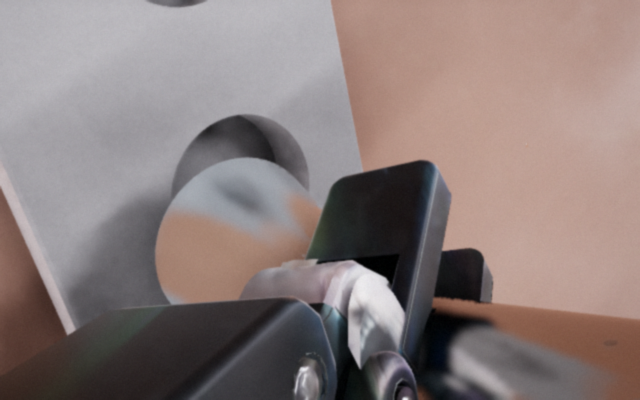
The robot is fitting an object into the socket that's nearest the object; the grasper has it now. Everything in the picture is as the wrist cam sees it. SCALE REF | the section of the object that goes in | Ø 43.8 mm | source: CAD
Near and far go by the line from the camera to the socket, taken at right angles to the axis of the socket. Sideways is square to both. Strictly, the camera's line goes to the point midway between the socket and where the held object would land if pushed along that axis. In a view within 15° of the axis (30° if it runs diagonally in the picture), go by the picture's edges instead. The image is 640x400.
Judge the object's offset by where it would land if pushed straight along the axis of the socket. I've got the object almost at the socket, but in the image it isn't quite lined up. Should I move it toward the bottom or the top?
top
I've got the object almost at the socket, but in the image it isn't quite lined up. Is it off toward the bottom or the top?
bottom
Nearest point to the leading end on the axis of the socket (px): (287, 207)
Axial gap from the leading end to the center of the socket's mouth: 22.5 mm
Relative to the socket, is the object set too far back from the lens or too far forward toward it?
Too far forward toward the lens, 8.8 mm.
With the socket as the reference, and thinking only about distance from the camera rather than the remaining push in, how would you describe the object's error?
Closer to the camera than the target
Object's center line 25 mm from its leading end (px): (294, 275)
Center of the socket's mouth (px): (245, 192)
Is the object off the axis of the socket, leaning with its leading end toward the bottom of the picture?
No
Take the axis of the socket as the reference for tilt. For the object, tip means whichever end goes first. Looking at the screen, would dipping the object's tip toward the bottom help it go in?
Yes
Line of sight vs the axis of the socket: 31°
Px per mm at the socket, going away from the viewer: 3.0
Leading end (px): (240, 244)
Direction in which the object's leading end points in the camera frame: [-0.57, -0.21, 0.79]
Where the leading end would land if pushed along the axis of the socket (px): (202, 224)
